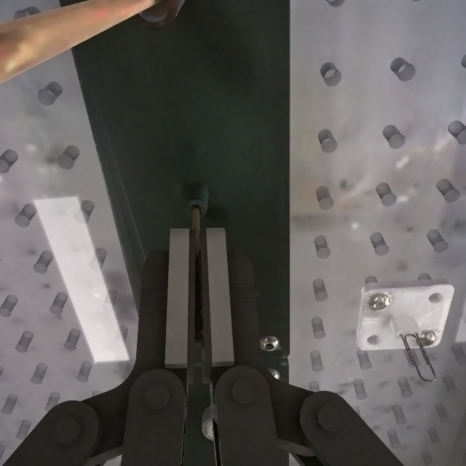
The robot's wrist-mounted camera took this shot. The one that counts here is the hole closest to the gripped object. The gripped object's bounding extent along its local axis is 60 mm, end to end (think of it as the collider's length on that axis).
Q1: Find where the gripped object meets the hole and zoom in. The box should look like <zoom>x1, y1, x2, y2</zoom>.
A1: <zoom>160, 170, 260, 270</zoom>
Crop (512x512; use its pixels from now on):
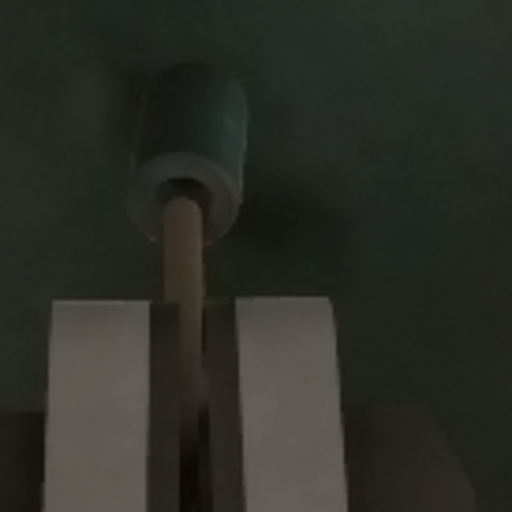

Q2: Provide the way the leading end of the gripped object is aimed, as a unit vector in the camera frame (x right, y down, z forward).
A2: [-0.08, -0.57, 0.82]

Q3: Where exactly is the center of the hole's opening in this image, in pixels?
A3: (182, 204)

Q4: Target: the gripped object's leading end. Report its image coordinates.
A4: (181, 211)

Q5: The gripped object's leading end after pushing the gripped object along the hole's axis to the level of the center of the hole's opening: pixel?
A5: (185, 185)

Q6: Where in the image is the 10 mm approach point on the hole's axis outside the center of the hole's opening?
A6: (172, 281)

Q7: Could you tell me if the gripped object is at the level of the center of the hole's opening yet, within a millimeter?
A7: No

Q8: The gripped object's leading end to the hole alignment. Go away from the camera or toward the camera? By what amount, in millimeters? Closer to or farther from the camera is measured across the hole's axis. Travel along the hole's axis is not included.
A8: Away, 1.6 mm

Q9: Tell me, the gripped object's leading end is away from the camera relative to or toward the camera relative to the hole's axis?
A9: Toward

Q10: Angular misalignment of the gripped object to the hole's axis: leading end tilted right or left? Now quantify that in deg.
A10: Left, 5°

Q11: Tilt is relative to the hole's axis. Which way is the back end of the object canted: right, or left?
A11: It's canted right.
